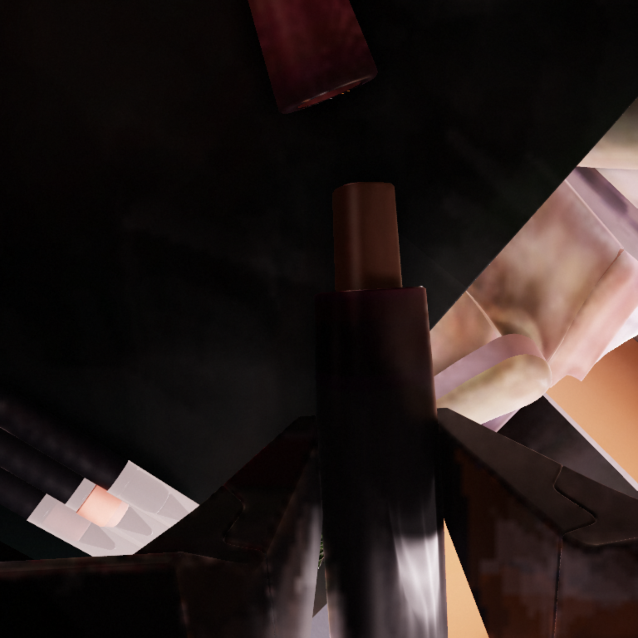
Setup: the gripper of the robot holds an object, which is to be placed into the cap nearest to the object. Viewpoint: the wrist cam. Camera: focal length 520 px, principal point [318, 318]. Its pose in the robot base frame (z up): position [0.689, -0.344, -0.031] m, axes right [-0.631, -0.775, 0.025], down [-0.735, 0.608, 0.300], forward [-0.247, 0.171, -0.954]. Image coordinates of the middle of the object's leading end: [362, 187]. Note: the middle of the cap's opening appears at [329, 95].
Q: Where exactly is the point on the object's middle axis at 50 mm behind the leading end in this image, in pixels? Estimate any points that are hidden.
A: [378, 450]

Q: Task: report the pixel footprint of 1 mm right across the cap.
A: 5.5

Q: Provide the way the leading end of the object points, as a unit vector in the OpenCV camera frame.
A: [-0.06, -1.00, -0.04]

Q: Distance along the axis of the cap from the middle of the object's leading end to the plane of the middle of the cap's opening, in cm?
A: 1.75 cm

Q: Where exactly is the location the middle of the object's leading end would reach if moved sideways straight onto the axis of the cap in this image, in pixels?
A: [360, 187]

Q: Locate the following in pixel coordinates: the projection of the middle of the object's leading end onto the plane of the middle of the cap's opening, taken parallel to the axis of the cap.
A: [331, 92]

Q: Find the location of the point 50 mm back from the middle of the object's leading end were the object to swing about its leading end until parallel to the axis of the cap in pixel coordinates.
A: [437, 411]

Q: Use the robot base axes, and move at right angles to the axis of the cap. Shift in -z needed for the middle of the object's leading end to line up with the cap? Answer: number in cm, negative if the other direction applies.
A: 0.33

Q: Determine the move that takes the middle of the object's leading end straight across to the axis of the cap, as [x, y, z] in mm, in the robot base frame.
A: [0.1, 0.2, -3.3]

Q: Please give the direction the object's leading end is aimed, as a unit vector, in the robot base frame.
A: [0.78, -0.56, -0.26]

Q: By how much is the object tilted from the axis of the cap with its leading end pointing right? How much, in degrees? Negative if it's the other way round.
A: 15

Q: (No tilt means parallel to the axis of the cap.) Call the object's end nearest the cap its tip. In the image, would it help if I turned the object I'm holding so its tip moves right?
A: No

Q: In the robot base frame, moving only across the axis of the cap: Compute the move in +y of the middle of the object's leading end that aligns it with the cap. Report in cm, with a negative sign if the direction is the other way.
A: 0.02

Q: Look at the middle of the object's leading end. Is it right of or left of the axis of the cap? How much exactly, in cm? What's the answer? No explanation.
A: Right, 0.05 cm

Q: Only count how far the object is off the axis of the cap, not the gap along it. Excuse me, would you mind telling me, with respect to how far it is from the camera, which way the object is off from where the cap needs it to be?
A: Too near the camera

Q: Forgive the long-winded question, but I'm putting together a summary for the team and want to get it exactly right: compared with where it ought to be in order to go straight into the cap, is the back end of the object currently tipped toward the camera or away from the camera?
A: Toward

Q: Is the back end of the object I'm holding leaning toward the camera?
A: Yes.
